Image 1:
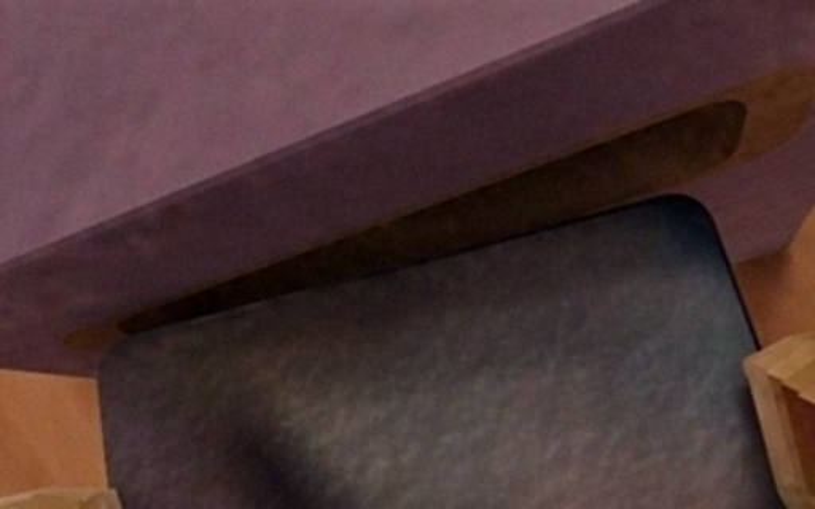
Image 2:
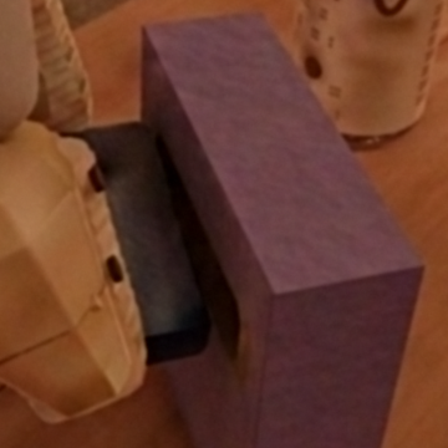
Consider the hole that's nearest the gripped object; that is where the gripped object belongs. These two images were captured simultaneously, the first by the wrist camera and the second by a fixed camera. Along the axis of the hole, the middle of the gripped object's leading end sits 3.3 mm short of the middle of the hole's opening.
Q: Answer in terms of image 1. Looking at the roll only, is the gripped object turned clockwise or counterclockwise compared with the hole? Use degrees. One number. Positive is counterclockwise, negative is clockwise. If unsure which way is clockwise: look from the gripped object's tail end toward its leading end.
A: -11

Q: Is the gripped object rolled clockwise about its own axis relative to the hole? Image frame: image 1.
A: Yes

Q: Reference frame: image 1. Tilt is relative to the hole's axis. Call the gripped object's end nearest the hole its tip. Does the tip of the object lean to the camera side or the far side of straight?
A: It leans to the camera side, by 2°.

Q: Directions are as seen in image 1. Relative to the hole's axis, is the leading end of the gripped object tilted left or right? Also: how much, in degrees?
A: 1 deg right
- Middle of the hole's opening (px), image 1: (417, 244)
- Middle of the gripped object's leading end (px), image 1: (393, 275)
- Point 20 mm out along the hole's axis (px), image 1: (456, 390)
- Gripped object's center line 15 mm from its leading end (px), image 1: (420, 386)
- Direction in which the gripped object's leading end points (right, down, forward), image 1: [-0.23, -0.93, 0.28]
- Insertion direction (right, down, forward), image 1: [-0.24, -0.92, 0.31]
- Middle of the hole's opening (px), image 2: (193, 239)
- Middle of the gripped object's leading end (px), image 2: (178, 229)
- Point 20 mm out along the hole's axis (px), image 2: (127, 250)
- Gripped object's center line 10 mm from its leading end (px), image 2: (145, 235)
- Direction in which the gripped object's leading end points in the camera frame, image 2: [0.95, -0.16, 0.25]
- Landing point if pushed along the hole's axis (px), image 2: (189, 227)
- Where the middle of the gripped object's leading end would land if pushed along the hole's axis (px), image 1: (388, 252)
